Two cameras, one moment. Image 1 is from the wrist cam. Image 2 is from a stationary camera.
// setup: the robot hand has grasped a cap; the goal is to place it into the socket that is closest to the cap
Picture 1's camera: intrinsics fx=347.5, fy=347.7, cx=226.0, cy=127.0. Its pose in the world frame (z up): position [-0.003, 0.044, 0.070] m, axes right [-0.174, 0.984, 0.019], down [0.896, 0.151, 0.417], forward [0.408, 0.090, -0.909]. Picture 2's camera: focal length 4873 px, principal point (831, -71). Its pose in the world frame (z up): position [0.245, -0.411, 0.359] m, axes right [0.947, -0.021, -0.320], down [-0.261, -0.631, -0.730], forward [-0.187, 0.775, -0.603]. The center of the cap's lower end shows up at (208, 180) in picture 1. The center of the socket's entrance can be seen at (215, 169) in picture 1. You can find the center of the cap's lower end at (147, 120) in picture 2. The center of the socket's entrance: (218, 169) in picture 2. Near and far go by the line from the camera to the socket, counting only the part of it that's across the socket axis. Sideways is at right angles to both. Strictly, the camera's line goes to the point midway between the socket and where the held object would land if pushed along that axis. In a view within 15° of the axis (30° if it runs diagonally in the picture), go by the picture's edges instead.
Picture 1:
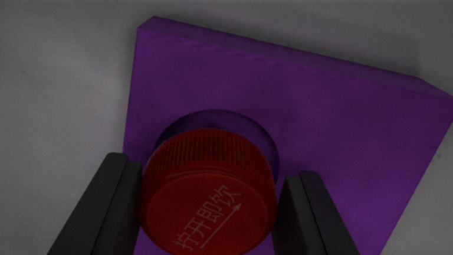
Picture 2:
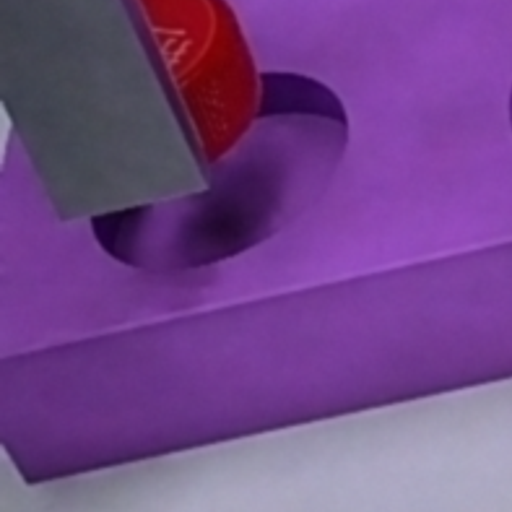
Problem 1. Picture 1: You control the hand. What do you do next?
Tilt the cap's back end 7° toward the viewer, pivoting on its leading end. Shift the cap 4.4 mm away from the viewer. Then push it straight in.
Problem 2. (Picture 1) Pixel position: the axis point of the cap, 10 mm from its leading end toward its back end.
(207, 211)
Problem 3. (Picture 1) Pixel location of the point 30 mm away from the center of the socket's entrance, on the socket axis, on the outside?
(213, 249)
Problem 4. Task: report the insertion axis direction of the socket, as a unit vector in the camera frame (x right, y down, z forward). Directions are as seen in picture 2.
[0.32, 0.73, 0.60]
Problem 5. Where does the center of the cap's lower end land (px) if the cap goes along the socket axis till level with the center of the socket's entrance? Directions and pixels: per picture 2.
(187, 189)
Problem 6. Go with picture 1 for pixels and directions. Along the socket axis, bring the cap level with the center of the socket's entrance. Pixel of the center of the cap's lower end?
(209, 155)
